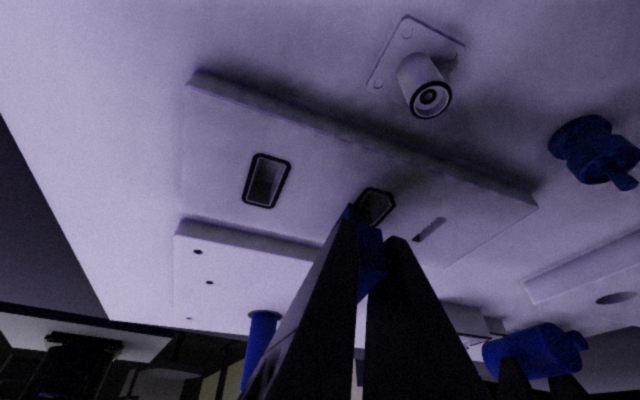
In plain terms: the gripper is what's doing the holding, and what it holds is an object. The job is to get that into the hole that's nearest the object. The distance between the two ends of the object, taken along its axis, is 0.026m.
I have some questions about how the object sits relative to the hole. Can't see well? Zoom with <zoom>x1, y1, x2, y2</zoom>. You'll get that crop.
<zoom>290, 170, 410, 290</zoom>
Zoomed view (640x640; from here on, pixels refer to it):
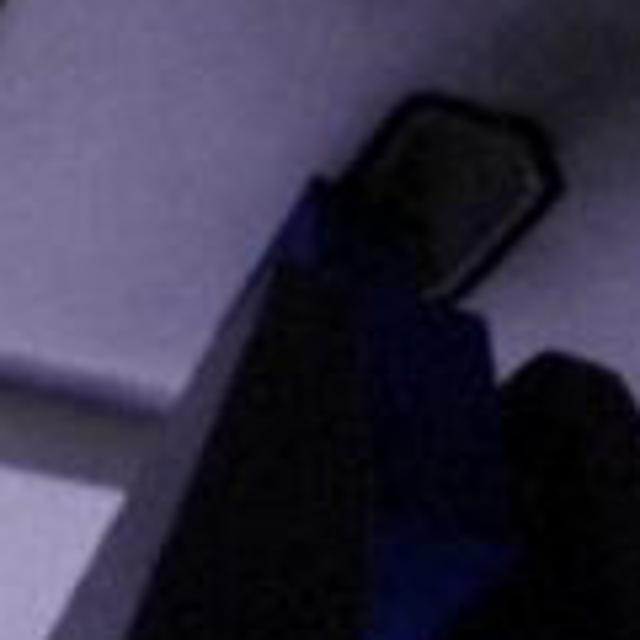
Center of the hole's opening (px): [421, 224]
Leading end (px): [314, 276]
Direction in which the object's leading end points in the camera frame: [0.06, -0.66, 0.75]
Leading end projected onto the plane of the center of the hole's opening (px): [313, 261]
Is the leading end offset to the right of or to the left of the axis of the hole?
Left
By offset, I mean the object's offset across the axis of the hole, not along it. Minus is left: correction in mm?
7 mm
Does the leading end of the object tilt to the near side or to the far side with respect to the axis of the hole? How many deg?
7.6 deg to the far side
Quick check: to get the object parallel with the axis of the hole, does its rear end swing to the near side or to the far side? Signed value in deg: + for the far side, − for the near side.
7.6
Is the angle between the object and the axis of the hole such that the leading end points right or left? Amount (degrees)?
2.0 deg right
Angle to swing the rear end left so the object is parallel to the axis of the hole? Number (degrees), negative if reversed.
-2.0
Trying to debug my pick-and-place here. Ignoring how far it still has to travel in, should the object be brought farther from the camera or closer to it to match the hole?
Closer
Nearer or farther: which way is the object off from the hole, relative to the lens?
Farther
